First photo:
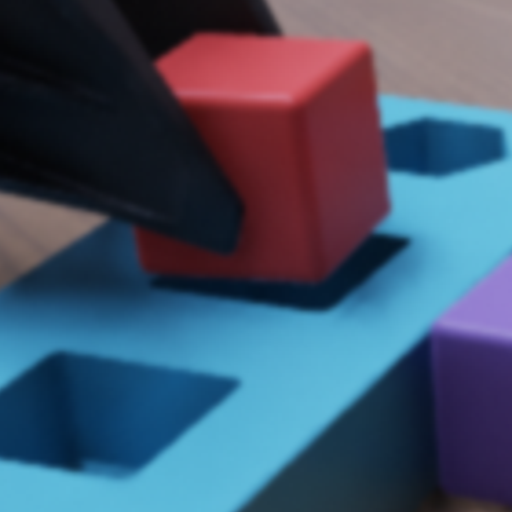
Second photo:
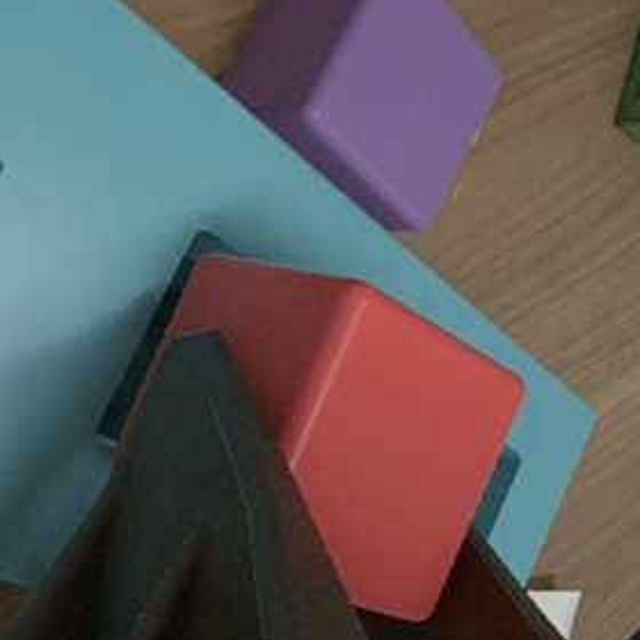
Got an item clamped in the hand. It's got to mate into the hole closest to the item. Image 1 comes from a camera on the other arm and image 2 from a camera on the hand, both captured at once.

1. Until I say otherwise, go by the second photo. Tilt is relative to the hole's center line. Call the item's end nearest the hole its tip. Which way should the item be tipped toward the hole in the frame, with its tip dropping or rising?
dropping
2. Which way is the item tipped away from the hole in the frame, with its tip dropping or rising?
rising
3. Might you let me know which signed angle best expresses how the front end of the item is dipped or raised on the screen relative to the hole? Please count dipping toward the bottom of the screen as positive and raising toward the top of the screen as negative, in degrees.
-3°
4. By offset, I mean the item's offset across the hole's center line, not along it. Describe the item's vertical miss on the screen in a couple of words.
Too far down
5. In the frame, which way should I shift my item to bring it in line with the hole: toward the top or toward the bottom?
top
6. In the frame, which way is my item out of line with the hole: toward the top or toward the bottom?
bottom
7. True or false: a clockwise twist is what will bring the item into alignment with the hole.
True
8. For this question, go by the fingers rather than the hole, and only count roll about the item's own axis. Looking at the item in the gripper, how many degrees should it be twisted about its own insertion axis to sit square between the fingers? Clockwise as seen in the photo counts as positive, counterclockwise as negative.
2°
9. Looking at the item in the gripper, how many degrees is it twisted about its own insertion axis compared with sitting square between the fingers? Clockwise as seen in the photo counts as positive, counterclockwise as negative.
-2°
